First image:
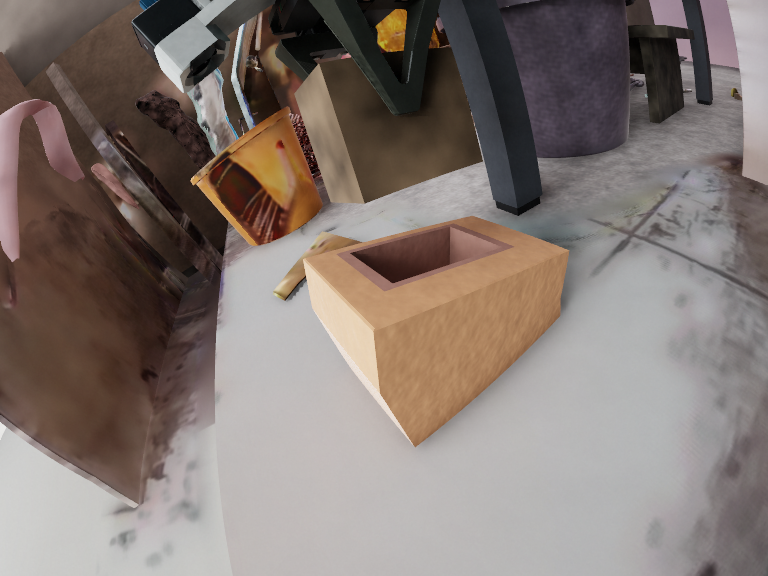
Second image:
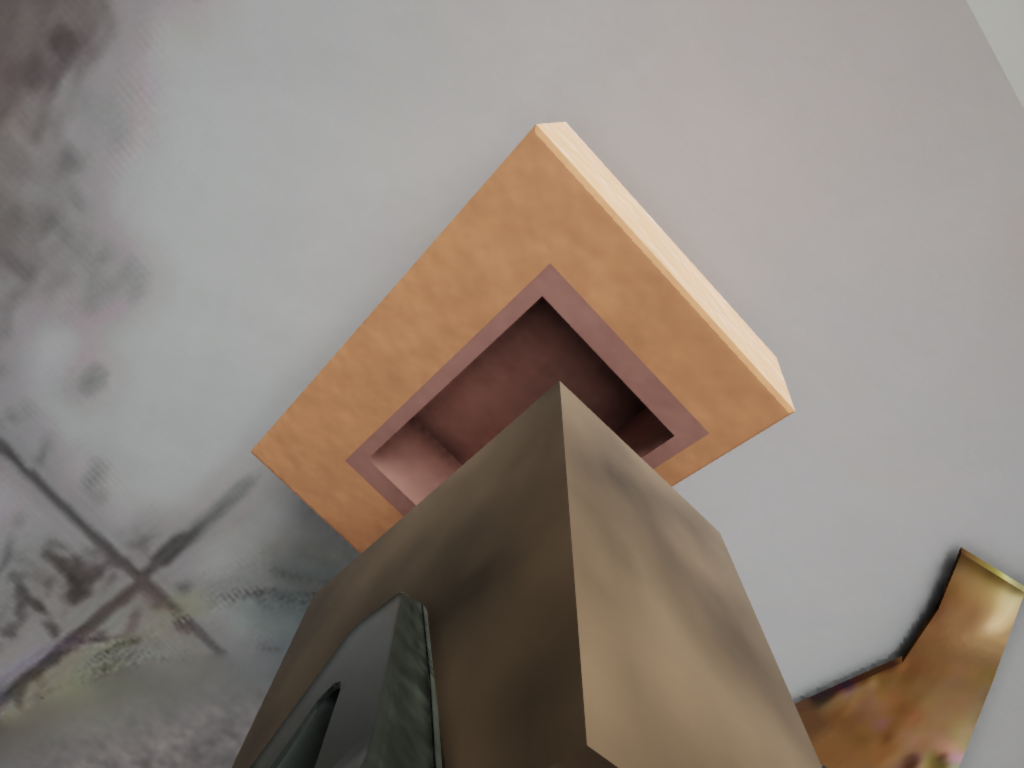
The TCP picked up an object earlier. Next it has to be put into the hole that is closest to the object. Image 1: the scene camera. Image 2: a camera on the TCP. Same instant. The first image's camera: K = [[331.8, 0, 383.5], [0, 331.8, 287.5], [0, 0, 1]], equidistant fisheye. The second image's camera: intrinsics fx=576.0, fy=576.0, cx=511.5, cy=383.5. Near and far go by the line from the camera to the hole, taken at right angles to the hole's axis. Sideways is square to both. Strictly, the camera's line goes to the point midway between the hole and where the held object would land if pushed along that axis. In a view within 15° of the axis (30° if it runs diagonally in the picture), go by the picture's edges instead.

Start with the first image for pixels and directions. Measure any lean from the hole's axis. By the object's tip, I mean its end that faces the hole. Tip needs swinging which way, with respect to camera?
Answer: Away from the camera.
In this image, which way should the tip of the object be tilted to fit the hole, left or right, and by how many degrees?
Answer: Left, 12.9 degrees
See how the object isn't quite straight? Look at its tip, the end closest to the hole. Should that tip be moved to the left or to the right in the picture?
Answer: Left
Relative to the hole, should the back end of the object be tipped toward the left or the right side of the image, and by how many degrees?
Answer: Toward the right side, 12.9 degrees
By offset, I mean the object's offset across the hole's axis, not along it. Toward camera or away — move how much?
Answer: 6.2 mm toward the camera.
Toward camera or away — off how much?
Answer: 6.2 mm away from the camera.
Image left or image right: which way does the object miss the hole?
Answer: Image left
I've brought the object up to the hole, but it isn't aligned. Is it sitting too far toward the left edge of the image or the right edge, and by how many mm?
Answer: The left edge, 11.2 mm
